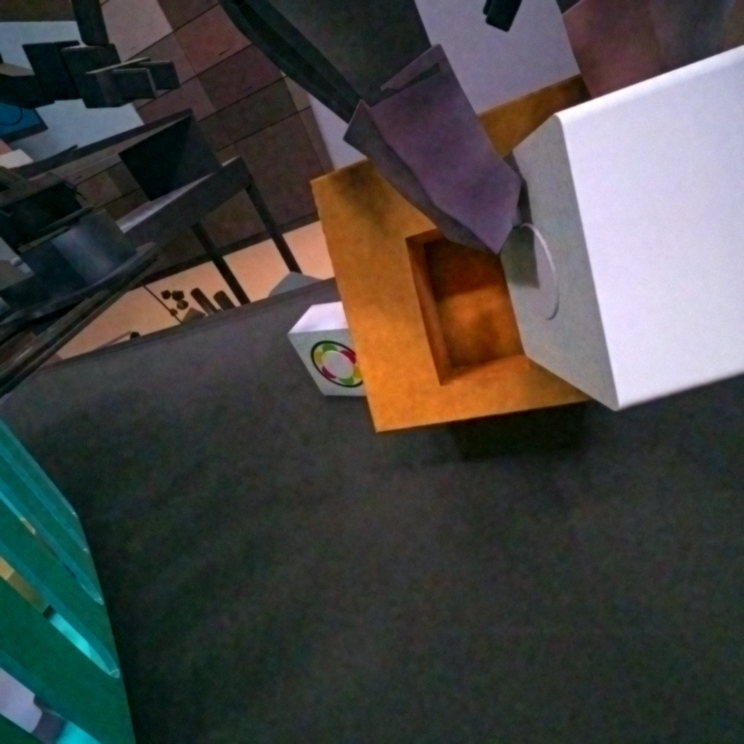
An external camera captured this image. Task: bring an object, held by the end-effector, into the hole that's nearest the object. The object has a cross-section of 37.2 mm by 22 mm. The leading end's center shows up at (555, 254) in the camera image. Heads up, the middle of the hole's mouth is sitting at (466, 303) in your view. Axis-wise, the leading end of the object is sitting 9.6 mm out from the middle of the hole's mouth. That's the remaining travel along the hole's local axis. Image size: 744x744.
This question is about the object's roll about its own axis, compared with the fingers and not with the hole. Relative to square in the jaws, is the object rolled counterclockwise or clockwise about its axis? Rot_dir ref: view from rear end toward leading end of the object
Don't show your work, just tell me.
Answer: Clockwise
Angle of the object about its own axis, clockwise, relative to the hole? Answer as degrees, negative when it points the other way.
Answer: -3
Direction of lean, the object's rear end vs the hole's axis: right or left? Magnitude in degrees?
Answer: Right, 17°
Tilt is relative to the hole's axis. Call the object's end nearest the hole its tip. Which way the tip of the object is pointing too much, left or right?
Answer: It points too much to the left.
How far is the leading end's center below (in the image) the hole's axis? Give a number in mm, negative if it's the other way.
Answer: -10.8
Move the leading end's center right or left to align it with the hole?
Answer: Left
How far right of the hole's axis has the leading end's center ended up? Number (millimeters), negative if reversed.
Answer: 17.9
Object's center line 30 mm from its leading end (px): (645, 248)
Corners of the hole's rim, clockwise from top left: (403, 238), (498, 208), (531, 369), (438, 386)
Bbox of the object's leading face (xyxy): [480, 139, 624, 355]
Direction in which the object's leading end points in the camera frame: [0.02, -0.24, 0.97]
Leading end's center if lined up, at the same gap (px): (462, 306)
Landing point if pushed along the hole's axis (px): (551, 255)
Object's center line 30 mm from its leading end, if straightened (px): (575, 244)
